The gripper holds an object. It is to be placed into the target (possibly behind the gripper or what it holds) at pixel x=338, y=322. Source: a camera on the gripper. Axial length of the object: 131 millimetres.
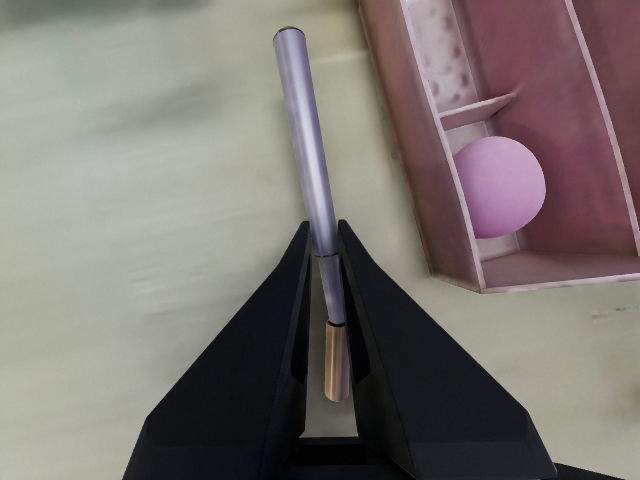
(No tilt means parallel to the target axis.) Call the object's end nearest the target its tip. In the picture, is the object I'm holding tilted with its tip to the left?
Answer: No

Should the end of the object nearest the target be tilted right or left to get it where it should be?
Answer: left

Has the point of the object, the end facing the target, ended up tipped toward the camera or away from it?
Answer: Away from it

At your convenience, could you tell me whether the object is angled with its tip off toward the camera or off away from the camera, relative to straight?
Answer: Away
